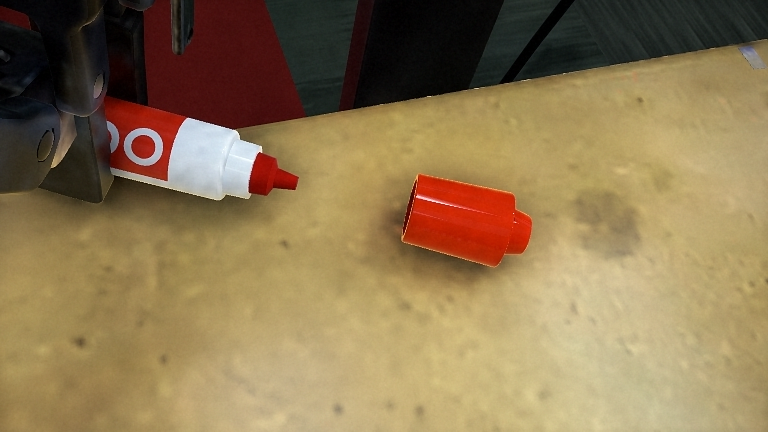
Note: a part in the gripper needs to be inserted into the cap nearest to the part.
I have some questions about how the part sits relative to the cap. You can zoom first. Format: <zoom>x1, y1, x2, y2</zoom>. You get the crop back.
<zoom>110, 20, 460, 370</zoom>
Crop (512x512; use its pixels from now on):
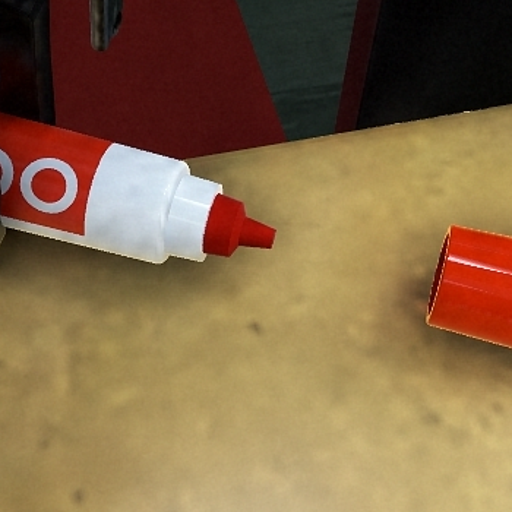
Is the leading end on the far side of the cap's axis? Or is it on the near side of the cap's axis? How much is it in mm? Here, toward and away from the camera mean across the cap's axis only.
Can't tell exactly from this view: probably between 13 mm to the near side and 1 mm to the far side. A closer look or another angle would help.
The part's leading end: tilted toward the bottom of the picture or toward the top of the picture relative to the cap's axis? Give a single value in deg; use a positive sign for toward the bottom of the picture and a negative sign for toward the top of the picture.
1
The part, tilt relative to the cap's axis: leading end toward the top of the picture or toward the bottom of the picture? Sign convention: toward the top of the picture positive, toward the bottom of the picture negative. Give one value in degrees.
-1
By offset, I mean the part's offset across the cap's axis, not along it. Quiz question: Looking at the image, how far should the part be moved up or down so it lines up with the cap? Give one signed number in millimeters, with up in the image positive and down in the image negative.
+1 mm
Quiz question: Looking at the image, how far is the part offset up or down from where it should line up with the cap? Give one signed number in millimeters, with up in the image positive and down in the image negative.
-1 mm
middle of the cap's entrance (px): (438, 274)
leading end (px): (273, 239)
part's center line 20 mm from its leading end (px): (149, 207)
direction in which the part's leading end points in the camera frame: [0.97, 0.25, 0.04]
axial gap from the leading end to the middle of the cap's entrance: 27 mm
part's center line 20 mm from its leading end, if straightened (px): (148, 209)
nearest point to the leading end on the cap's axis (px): (275, 235)
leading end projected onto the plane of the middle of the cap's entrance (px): (438, 278)
